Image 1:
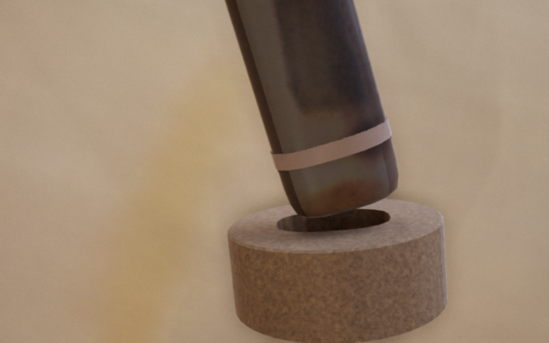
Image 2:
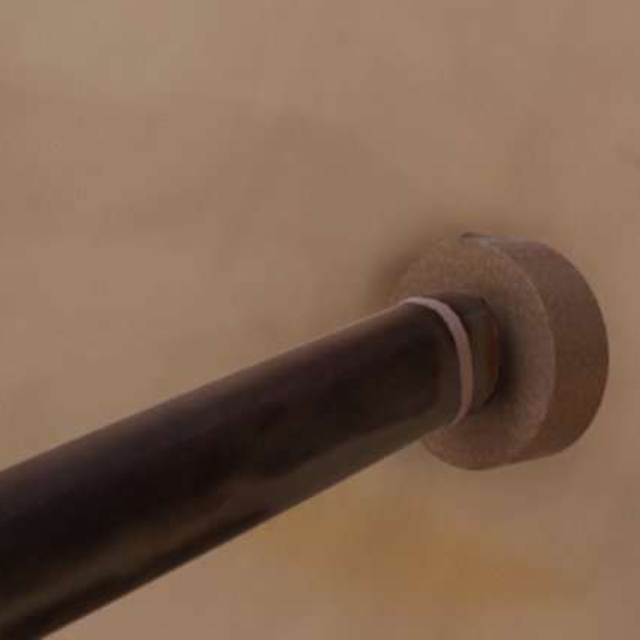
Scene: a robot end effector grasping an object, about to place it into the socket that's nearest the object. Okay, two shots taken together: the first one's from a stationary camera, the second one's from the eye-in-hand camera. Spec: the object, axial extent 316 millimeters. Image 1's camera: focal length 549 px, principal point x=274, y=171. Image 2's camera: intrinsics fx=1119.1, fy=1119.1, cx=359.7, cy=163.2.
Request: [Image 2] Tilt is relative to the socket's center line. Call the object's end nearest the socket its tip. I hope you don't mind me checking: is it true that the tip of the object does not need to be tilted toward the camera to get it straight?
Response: No
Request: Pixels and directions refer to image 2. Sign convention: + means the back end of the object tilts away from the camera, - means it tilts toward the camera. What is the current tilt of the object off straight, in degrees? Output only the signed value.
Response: -4
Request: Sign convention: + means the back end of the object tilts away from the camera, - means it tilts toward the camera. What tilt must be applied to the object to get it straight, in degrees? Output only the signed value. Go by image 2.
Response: +4
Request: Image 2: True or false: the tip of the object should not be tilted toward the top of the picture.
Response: True
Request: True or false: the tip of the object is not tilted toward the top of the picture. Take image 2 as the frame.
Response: False
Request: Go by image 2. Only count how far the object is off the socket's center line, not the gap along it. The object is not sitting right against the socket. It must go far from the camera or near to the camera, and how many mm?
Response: Far from the camera, by 8.7 mm.
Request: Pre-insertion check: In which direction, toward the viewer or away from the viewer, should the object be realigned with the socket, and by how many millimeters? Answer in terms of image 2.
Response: Away from the viewer, 8.7 mm
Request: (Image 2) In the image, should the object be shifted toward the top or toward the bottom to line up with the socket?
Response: Toward the bottom
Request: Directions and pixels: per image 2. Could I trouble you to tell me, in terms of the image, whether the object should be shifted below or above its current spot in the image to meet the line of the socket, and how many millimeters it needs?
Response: Below, 2.5 mm
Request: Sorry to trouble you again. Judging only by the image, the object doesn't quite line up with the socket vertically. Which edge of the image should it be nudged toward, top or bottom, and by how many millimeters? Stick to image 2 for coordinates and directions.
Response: Bottom, 2.5 mm
